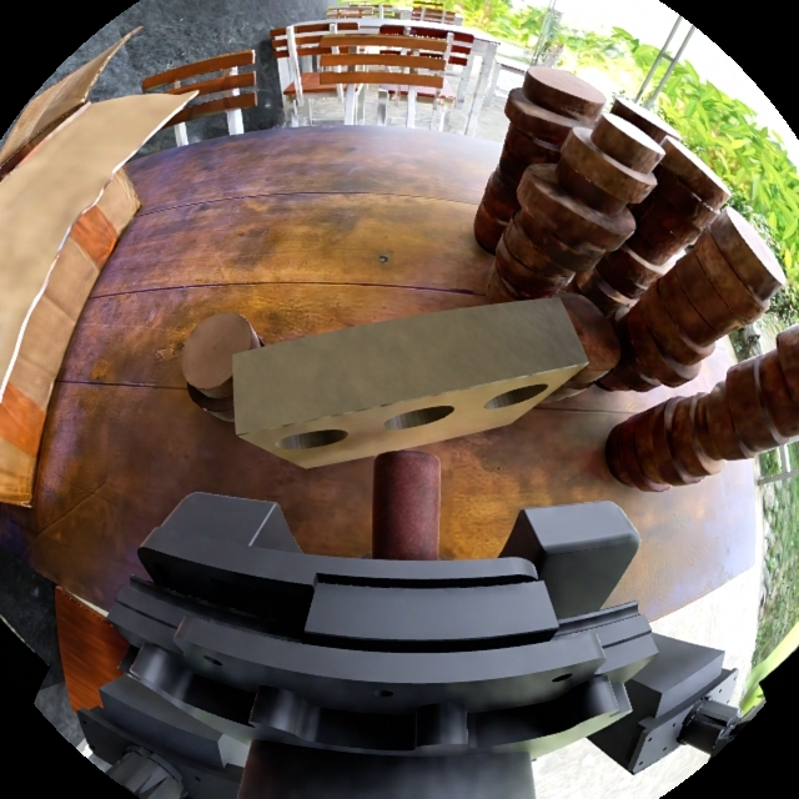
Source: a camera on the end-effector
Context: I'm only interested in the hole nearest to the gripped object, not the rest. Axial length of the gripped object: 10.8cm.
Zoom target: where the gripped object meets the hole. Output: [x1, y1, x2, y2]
[250, 390, 490, 630]
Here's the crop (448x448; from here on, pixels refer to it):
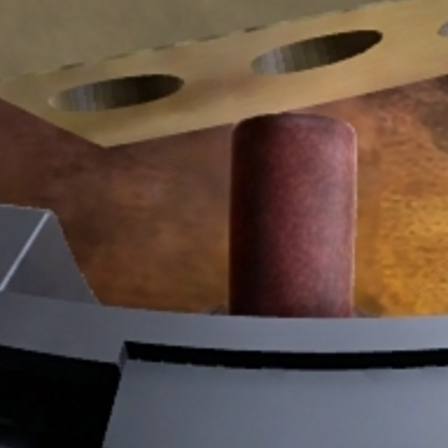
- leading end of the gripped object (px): [293, 119]
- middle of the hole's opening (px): [316, 54]
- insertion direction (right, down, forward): [-0.22, -0.93, 0.30]
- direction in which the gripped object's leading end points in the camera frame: [0.02, -0.95, 0.31]
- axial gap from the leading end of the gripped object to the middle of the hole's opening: 13.9 mm
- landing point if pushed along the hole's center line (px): [282, 69]
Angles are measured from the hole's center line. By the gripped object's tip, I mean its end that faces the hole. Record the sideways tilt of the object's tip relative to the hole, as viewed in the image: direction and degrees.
Right, 14°
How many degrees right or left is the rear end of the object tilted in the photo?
14° left.
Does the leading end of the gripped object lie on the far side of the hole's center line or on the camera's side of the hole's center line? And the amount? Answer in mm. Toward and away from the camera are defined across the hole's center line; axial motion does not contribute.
Unclear from this view: somewhere between 1.0 mm to the far side and 12.0 mm to the far side. I'd look again from closer, or from another side.
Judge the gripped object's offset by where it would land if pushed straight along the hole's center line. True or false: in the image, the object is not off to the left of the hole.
False
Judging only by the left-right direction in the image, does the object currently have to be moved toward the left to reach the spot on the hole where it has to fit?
No
